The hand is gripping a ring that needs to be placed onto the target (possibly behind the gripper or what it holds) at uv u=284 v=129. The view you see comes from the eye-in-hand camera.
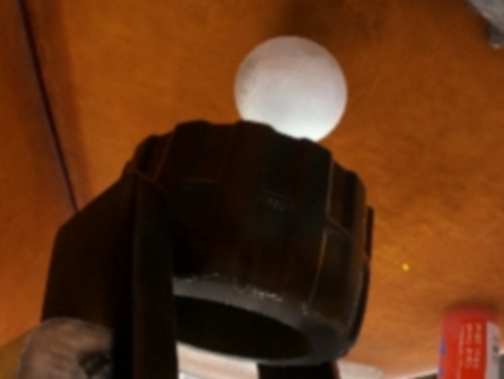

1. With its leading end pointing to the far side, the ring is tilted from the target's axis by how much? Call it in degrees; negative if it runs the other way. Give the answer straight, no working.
0
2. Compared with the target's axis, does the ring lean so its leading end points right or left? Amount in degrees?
0 degrees
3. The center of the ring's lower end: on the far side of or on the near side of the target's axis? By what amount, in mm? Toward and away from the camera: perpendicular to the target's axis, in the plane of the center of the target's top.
4.6 mm to the near side
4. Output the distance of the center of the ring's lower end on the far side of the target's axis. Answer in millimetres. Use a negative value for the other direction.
-4.6
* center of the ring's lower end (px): (245, 208)
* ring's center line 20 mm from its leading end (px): (228, 283)
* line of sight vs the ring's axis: 57 degrees
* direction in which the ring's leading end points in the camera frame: [0.24, -0.87, 0.44]
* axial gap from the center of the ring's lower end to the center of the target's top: 34.3 mm
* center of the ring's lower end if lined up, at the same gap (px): (267, 223)
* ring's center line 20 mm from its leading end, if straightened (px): (228, 283)
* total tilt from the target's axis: 0 degrees
